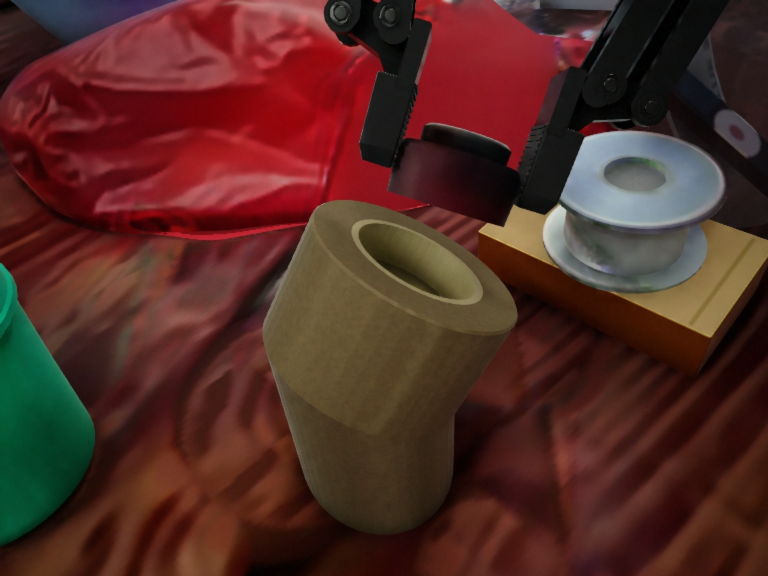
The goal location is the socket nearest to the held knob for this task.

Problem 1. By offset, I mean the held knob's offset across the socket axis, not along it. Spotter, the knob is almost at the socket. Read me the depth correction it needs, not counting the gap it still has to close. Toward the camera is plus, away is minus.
+5 mm

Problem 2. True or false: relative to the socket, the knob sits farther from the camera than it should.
True

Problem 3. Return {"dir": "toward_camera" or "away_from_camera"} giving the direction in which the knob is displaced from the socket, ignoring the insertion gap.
{"dir": "away_from_camera"}

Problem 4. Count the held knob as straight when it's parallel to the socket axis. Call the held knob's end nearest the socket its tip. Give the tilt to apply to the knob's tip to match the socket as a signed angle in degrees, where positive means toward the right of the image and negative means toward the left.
-11°

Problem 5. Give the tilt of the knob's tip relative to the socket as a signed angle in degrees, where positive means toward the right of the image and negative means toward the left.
+11°

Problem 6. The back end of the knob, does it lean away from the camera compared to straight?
Yes

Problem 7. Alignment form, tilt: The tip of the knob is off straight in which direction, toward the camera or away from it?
The tip is off straight by 15° toward the camera.

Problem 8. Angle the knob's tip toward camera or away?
away
